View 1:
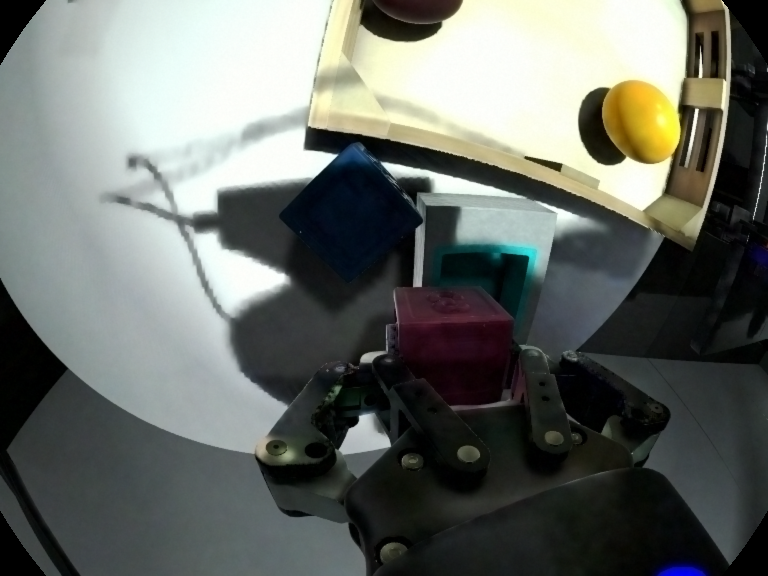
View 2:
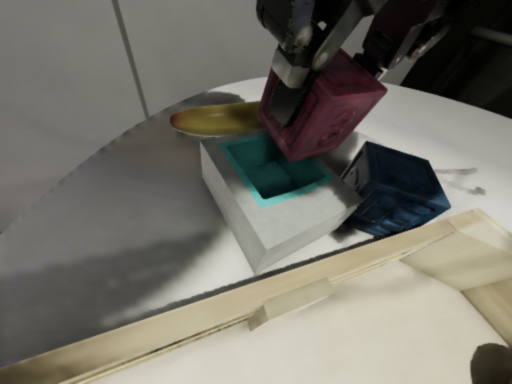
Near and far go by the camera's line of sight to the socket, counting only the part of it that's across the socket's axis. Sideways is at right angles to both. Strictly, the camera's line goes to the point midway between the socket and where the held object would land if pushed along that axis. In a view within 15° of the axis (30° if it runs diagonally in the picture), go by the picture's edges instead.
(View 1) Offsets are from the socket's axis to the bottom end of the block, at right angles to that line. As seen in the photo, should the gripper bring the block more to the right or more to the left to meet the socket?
It should bring it more to the right.

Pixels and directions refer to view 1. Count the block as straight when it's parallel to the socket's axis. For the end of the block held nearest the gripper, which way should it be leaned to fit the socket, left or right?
left

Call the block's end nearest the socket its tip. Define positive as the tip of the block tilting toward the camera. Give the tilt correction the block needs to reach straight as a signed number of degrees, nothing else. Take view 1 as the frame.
10

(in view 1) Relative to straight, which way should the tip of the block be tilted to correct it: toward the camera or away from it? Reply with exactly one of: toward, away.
toward

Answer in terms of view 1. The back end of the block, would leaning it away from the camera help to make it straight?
Yes
